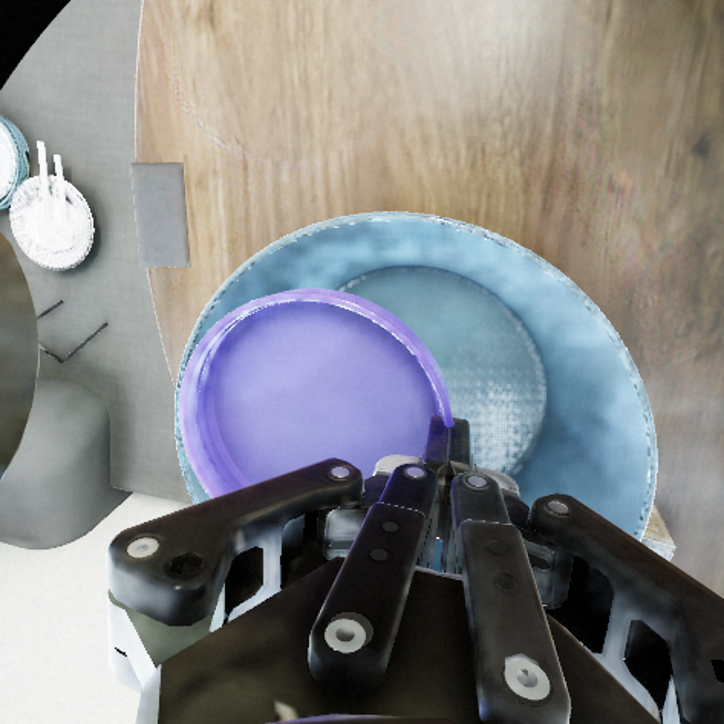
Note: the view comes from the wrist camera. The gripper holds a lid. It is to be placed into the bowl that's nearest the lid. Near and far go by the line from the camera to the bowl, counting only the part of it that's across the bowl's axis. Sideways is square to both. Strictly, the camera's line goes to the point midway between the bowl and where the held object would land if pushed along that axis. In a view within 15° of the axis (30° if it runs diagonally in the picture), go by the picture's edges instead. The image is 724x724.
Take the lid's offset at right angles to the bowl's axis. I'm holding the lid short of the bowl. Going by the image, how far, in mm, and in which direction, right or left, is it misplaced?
29.4 mm, left

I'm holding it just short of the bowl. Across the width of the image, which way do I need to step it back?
To the right.

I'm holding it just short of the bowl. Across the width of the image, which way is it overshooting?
To the left.

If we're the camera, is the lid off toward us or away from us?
toward us

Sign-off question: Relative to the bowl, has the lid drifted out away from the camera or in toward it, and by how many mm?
In toward the camera, 4.9 mm

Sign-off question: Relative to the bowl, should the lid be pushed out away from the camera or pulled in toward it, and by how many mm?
Out away from the camera, 4.9 mm
